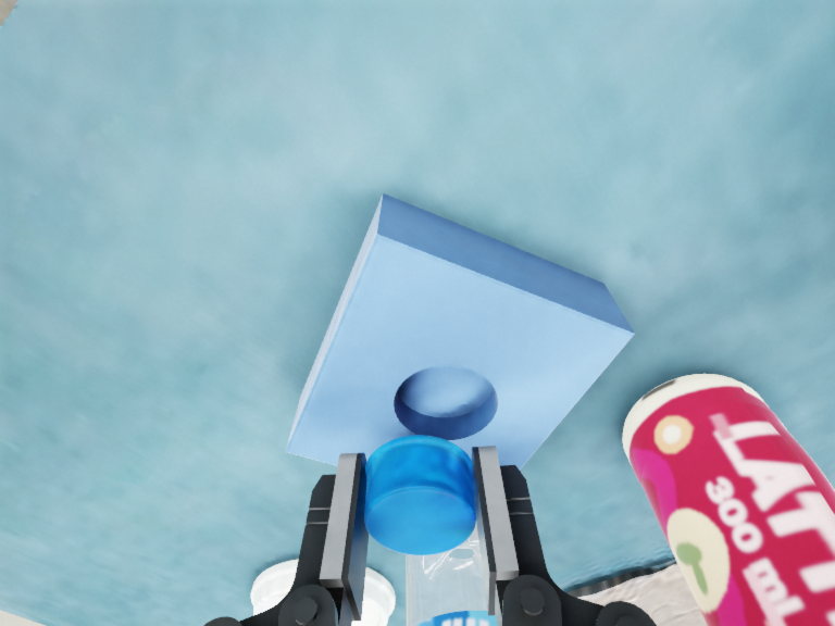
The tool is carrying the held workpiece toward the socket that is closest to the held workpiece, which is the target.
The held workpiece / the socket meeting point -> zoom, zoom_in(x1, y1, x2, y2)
zoom_in(250, 270, 550, 570)
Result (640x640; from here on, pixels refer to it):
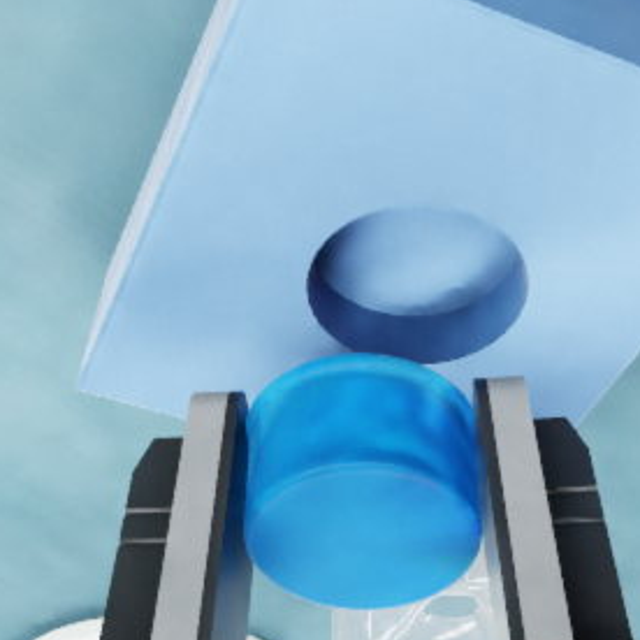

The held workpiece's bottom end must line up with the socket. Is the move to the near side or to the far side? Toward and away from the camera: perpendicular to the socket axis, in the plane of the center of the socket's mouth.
Near side

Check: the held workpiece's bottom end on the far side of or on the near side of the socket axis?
Far side

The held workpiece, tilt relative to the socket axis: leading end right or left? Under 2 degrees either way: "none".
none

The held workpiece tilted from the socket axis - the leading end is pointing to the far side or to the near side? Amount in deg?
1 degree to the far side

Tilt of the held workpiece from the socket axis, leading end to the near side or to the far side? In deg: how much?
1 degree to the far side

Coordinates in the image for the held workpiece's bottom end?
(361, 431)

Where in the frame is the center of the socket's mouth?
(417, 289)

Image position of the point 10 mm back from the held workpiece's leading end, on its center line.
(362, 493)

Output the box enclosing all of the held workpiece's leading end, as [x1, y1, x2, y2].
[245, 349, 478, 504]

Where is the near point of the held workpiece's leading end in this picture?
(356, 348)

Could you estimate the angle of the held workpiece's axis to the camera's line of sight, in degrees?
51

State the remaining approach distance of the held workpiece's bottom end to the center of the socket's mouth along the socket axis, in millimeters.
20.8 mm

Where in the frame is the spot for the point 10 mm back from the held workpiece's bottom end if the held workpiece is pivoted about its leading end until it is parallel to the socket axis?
(362, 494)
